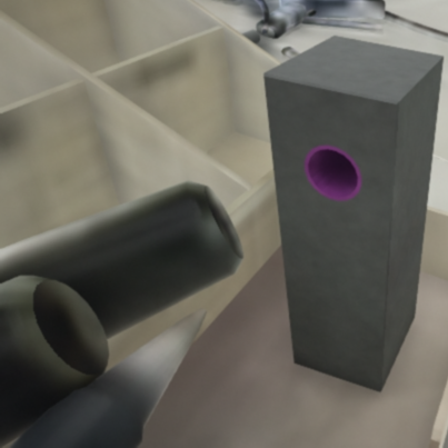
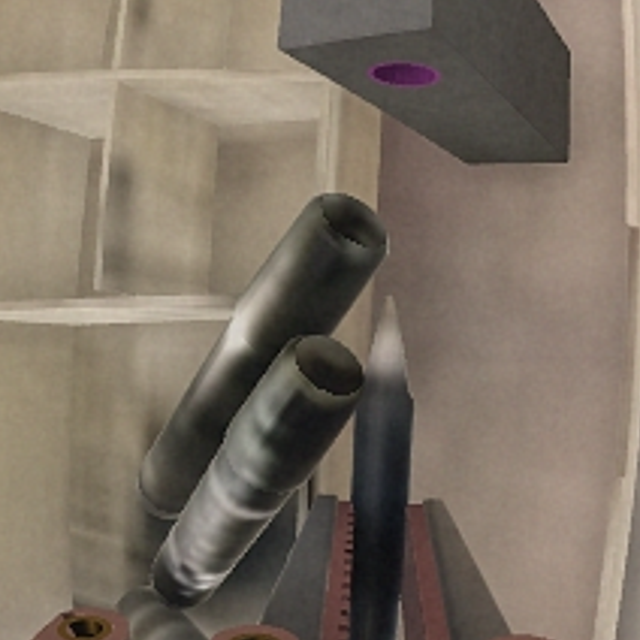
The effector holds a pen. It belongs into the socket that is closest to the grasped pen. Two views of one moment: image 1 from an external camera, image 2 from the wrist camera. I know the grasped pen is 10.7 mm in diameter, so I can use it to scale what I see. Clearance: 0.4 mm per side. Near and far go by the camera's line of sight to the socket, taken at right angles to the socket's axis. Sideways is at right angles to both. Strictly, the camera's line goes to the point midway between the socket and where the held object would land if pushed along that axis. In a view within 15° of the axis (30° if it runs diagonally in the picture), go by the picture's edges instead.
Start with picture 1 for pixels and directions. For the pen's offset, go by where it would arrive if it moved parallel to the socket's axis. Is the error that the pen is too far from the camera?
Yes

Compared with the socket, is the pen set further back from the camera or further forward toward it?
Further back

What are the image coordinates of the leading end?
(203, 310)

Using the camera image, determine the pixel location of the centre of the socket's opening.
(332, 173)

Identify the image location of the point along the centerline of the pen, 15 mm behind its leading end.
(125, 395)

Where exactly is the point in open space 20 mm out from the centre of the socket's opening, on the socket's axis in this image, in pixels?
(282, 225)

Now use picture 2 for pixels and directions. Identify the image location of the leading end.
(389, 295)

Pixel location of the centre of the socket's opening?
(404, 75)

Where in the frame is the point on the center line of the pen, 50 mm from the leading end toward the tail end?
(376, 564)

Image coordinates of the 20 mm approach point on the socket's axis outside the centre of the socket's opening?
(398, 181)

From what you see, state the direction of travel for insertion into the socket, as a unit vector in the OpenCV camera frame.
[0.06, -1.00, -0.03]

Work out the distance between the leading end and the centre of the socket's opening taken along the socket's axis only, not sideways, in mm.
40.2 mm

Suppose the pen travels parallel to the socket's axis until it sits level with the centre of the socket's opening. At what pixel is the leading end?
(402, 79)

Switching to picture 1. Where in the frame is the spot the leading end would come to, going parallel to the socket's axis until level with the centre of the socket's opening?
(326, 182)

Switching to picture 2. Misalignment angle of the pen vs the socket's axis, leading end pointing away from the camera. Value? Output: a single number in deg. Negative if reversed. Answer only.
-1
